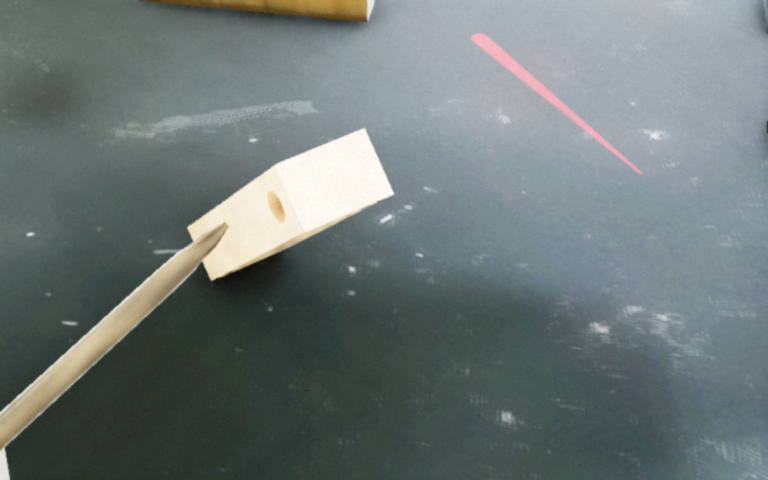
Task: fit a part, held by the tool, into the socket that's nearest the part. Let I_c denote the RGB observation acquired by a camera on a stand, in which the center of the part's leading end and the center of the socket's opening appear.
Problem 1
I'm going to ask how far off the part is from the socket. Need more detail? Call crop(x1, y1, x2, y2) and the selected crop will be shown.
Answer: crop(90, 130, 290, 330)
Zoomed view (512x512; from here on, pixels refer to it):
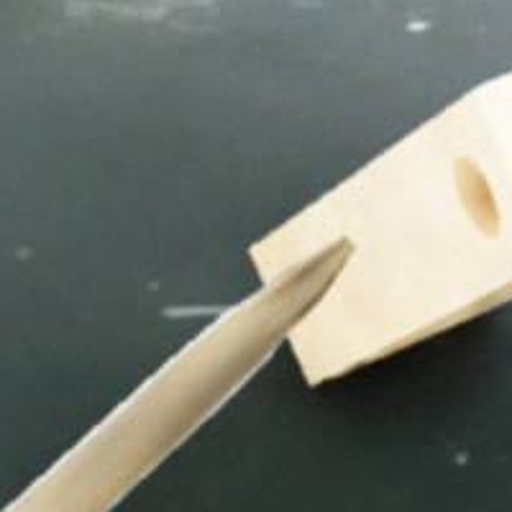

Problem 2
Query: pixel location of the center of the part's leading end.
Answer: (350, 241)

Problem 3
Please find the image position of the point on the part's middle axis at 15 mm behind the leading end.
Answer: (230, 350)

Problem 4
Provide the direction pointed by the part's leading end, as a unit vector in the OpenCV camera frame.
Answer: [0.67, -0.65, 0.36]

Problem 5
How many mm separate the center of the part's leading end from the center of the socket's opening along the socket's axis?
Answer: 12.7 mm

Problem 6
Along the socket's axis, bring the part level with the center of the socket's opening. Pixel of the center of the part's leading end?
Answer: (472, 189)

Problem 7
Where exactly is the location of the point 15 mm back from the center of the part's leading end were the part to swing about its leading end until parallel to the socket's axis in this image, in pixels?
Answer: (201, 303)

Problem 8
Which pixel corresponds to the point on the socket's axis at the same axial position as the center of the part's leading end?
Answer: (354, 248)

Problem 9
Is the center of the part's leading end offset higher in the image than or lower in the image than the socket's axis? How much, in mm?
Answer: 0.8 mm higher

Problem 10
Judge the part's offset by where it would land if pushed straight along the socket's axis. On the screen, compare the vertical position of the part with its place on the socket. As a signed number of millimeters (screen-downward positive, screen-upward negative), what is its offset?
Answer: -0.8 mm

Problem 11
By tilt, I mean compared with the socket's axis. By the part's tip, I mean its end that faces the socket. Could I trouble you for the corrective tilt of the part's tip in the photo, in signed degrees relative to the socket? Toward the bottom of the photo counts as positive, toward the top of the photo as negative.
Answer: +19°

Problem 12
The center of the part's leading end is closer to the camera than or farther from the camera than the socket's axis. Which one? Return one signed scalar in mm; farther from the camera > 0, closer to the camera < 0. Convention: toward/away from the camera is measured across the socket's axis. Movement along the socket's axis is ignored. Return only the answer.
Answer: 0.2
